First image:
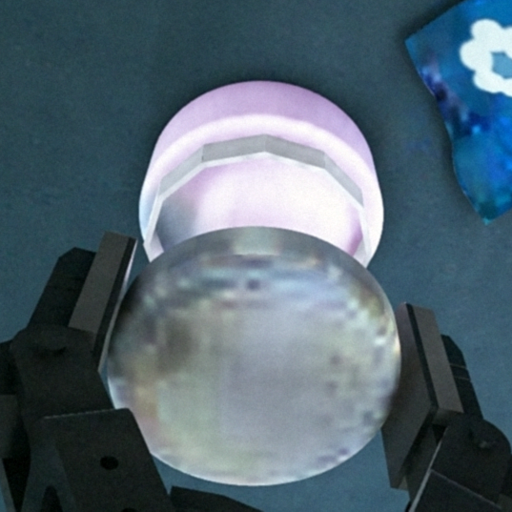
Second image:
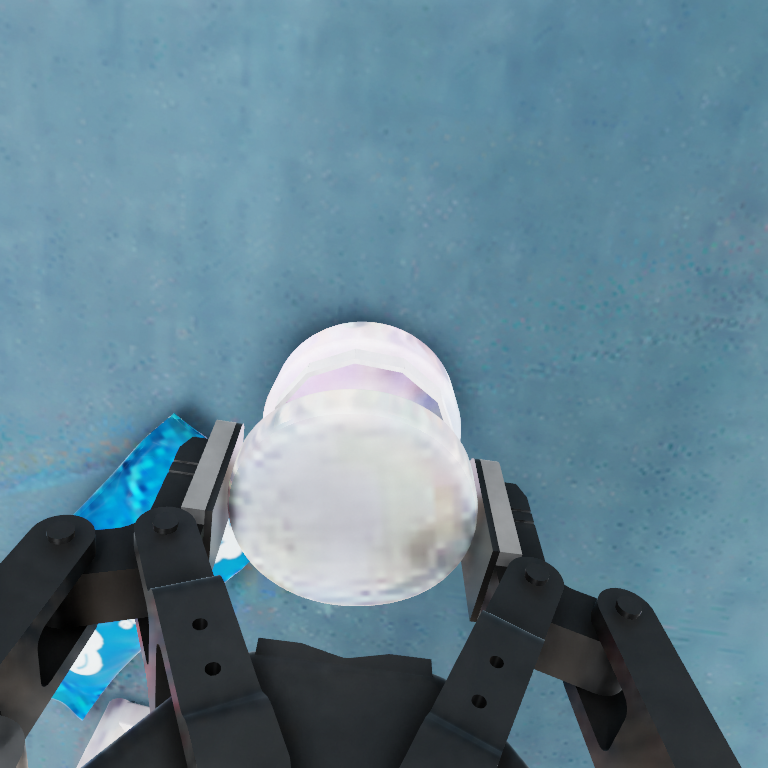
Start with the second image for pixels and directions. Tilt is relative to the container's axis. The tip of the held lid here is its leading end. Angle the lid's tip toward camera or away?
away
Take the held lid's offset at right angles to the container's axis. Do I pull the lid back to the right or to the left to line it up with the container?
right
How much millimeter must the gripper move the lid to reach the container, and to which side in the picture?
1 mm to the right
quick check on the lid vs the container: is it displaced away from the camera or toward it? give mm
toward the camera, 3 mm
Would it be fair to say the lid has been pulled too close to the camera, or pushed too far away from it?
pulled
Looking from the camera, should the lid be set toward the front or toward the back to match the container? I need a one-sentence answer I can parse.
It should be set toward the back.
